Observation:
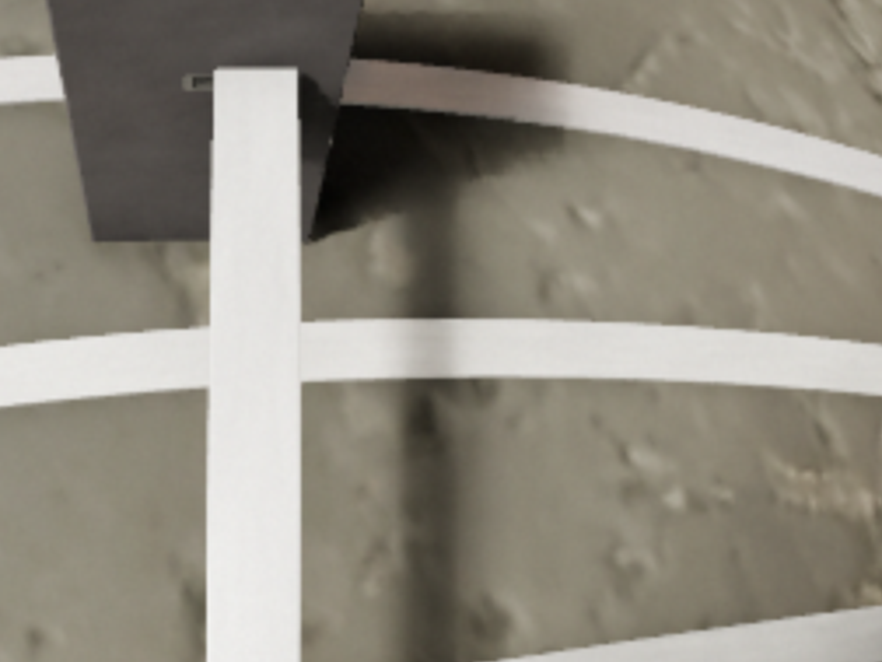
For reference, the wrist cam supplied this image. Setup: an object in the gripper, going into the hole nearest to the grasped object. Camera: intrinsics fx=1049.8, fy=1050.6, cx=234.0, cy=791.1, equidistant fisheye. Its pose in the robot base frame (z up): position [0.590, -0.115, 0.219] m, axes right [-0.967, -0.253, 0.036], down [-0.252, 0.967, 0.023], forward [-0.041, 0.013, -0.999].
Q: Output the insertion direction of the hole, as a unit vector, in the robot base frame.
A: [0.25, -0.97, 0.00]
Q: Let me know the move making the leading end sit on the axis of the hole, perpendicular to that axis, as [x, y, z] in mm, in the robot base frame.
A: [2.5, 0.7, -4.5]
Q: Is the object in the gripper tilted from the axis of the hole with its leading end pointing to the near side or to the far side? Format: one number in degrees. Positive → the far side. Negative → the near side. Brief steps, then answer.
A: Leading end at [256, 71]
50 mm back along its center line: [255, 328]
If it were straight, that would be at [258, 322]
The difference has a component of 7.0 px to the far side
At about 2.54 px/mm, that's 7.0 / 2.54 = 2.8 mm
Its tail end leans asin(2.8 / 50) = 3° that way, so its leading end points to the near side
Answer: -3
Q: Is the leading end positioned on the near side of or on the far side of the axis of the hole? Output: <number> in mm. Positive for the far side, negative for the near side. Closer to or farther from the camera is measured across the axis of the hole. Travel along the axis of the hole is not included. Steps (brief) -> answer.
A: Leading end at [256, 71], hole at [239, 83]
Gap along the axis ≈ 0.6 mm
Pushed straight in, it lands at [256, 69]
Its miss has a component of 14.5 px to the near side
Scale that way ≈ 3.28 px/mm
Offset = 14.5 / 3.28 = 4.4 mm
Answer: -4.4
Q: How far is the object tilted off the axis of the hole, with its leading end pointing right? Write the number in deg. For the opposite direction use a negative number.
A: 1
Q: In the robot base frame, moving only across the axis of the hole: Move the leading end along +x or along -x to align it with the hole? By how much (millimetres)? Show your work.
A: Move right ≈ -2.8 mm, along [-0.97, -0.25, 0.05]
Move to the far side ≈ 4.4 mm, along [-0.05, -0.01, -1.00]
x: -2.8 × -0.97 + 4.4 × -0.05 = 2.5 mm
Answer: 2.5 mm +x
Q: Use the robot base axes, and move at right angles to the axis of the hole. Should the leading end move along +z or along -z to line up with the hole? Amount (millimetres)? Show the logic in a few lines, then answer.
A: Move right ≈ -2.8 mm, along [-0.97, -0.25, 0.05]
Move to the far side ≈ 4.4 mm, along [-0.05, -0.01, -1.00]
z: -2.8 × 0.05 + 4.4 × -1.0 = -4.5 mm
Answer: 4.5 mm -z
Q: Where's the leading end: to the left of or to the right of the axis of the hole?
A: right
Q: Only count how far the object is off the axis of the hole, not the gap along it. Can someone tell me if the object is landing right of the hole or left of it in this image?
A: It's landing right of it.
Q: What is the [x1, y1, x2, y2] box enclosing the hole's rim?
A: [193, 76, 287, 91]
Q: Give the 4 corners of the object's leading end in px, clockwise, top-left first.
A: [214, 69], [298, 69], [297, 75], [214, 75]
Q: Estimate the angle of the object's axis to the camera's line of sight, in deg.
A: 55
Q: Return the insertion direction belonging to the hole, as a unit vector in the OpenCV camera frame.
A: [0.00, -1.00, -0.02]
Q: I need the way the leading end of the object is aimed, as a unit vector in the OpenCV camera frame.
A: [0.01, -1.00, -0.08]
